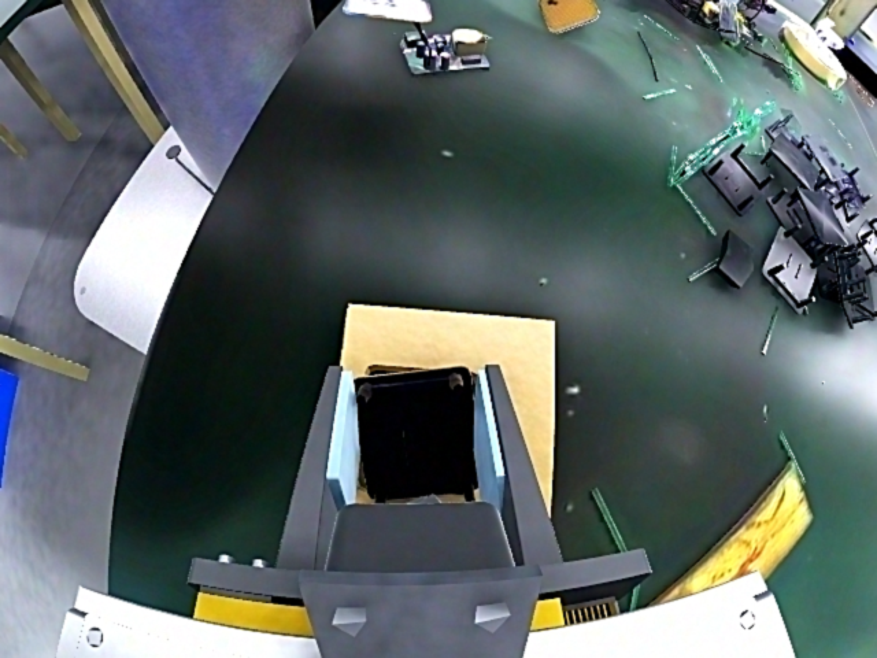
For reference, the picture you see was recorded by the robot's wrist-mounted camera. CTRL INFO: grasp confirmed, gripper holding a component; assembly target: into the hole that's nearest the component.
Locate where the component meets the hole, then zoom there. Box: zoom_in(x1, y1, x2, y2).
zoom_in(290, 310, 520, 540)
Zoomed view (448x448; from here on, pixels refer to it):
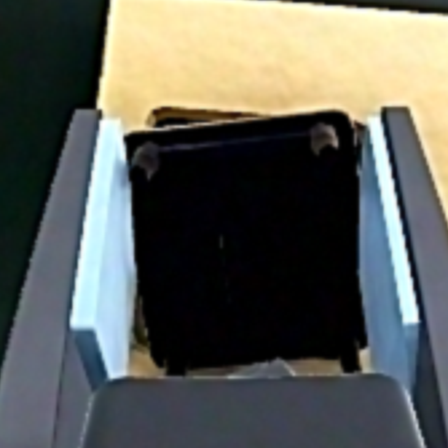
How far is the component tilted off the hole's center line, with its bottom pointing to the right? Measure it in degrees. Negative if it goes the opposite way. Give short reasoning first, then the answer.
Bottom at (248, 243)
10 mm back along its center line: (247, 263)
If it were straight, that would be at (248, 241)
The difference has a component of 1.0 px to the left
At about 6.28 px/mm, that's 1.0 / 6.28 = 0.2 mm
Its top leans asin(0.2 / 10) = 1° that way, so its bottom points to the right
Answer: +1
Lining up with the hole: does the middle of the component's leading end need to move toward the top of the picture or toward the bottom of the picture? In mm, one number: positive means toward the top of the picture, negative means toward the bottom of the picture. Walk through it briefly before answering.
Bottom at (248, 243), hole at (249, 236)
Gap along the axis ≈ 10.6 mm
Pushed straight in, it lands at (247, 246)
Its miss has a component of 9.7 px toward the bottom of the picture
Scale that way ≈ 5.36 px/mm
Offset = 9.7 / 5.36 = 1.8 mm
Answer: +1.8
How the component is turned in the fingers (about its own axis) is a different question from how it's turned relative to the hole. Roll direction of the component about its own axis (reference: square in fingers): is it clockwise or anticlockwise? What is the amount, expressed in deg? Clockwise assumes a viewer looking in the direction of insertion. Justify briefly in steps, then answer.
Across its bottom, its midline runs from (133, 254) to (363, 230)
Square in the fingers, that would run from (132, 243) to (364, 241)
So it's rolled about 6° anticlockwise
Answer: 6 degrees anticlockwise
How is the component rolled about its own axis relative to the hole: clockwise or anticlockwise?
anticlockwise
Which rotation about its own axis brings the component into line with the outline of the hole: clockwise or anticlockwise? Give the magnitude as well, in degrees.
11 degrees clockwise
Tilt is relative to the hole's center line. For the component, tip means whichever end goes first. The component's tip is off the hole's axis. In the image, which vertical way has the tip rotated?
Up
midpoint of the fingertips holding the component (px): (242, 178)
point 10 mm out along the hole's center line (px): (250, 233)
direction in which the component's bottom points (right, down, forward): [-0.04, -0.07, 1.00]
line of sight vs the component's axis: 18 degrees
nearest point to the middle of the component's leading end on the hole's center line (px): (250, 233)
